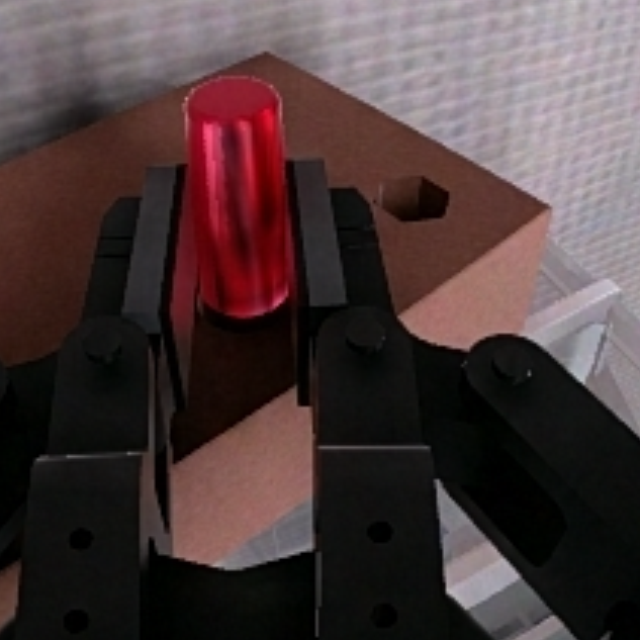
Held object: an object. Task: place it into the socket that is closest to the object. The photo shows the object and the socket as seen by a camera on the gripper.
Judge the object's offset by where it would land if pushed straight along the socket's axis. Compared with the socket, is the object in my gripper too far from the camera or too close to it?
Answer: It's too far from the camera.

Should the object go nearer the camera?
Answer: Yes
